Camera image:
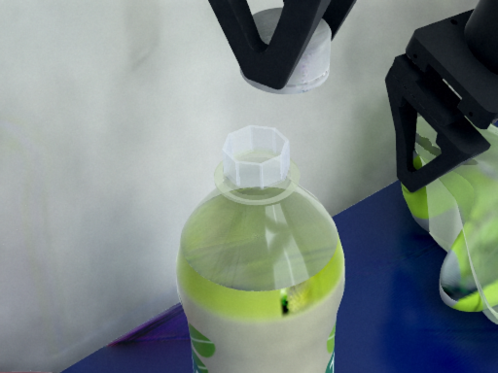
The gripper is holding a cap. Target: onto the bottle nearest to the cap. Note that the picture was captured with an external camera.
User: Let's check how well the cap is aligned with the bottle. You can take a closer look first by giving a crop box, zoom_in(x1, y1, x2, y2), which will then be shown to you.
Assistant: zoom_in(170, 0, 400, 230)
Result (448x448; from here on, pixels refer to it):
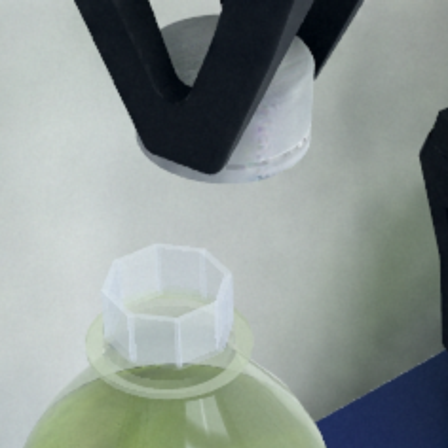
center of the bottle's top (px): [166, 282]
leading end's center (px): [222, 133]
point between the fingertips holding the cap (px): [231, 118]
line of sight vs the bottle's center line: 52°
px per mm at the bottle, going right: 5.4
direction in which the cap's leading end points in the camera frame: [-0.02, 0.77, 0.64]
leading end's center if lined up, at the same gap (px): [158, 132]
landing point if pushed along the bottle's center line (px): [227, 283]
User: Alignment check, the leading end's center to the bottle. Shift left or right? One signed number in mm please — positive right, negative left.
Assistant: -11
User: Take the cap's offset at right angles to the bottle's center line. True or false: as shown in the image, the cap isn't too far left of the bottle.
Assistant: True
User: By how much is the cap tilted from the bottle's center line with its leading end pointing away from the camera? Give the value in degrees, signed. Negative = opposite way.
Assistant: 0
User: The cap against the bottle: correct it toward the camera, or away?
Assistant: away
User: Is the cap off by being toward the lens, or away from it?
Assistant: Toward the lens, 1 mm.
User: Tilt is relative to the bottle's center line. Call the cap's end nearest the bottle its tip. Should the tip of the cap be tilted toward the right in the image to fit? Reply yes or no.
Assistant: yes
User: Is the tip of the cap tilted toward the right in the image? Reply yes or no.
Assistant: no
